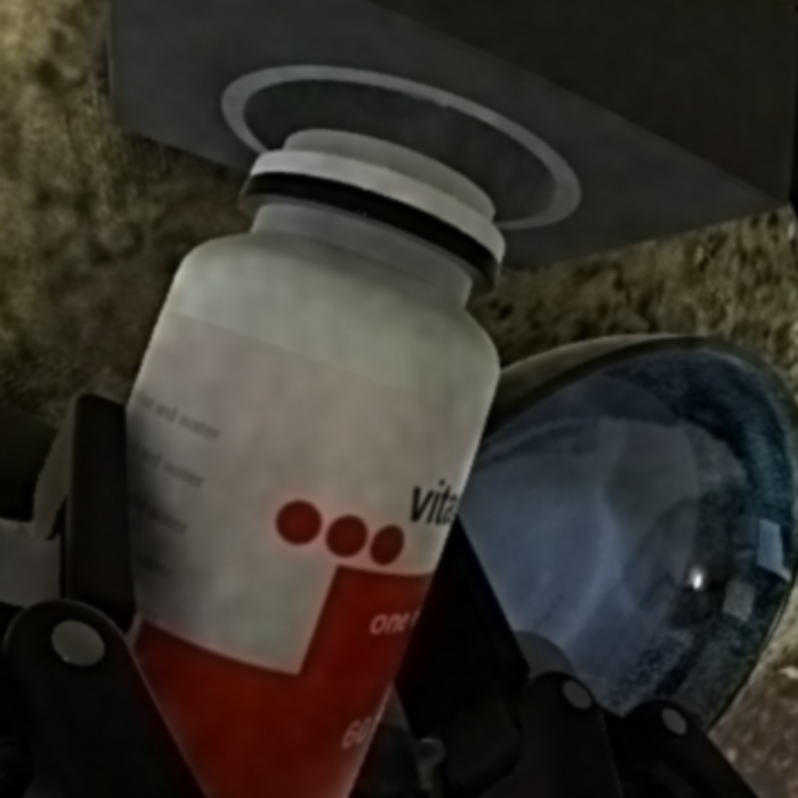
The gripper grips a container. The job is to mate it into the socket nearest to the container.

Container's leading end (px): (388, 181)
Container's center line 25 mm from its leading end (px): (334, 334)
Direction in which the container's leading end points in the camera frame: [0.32, -0.93, 0.20]
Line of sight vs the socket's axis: 70°
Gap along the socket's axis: 5.0 mm
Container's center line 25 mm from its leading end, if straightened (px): (343, 337)
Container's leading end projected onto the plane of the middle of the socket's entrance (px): (397, 152)
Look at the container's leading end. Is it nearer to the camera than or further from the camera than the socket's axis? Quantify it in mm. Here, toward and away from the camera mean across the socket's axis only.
3.9 mm nearer
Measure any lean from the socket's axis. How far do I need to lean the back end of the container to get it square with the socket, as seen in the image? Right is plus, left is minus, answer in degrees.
3°
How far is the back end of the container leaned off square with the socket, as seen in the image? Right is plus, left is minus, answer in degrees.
-3°
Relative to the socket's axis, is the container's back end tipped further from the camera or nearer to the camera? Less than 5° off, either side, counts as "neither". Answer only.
neither
